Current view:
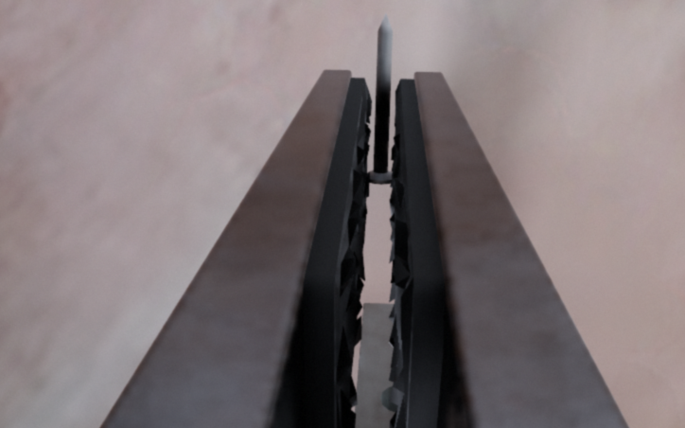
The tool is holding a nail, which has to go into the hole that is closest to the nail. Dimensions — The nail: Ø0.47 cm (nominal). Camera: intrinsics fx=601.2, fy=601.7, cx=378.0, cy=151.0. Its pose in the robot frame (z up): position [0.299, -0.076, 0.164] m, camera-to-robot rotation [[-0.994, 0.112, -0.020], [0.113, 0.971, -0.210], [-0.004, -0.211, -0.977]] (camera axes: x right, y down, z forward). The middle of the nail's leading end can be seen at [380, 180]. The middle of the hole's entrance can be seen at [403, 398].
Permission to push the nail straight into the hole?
No. Move the nail 4.2 mm right and 6.0 mm to the near side. Then guide it straight in.

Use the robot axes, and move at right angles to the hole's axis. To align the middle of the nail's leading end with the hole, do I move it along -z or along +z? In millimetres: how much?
5.5 mm +z

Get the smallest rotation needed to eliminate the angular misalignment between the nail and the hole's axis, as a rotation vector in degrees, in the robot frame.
[0, 0, 1]

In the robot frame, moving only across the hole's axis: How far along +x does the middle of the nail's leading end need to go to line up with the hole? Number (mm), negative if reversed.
-3.7

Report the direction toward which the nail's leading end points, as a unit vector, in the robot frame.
[0.14, 0.89, -0.43]

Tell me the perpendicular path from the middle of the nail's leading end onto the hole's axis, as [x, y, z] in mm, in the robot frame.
[-3.7, 3.2, 5.5]

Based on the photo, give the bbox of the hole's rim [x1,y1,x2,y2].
[380, 384, 426, 413]

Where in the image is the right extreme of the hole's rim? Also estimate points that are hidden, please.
[426, 399]

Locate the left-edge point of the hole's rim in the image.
[380, 397]

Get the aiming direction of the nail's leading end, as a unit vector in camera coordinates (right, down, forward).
[-0.03, 0.97, 0.23]

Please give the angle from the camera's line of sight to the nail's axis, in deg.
74.1

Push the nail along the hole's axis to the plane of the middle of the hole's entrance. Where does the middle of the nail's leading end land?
[376, 373]

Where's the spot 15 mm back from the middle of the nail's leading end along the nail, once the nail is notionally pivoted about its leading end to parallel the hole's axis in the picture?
[382, 78]

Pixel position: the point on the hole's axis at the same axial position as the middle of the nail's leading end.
[409, 193]
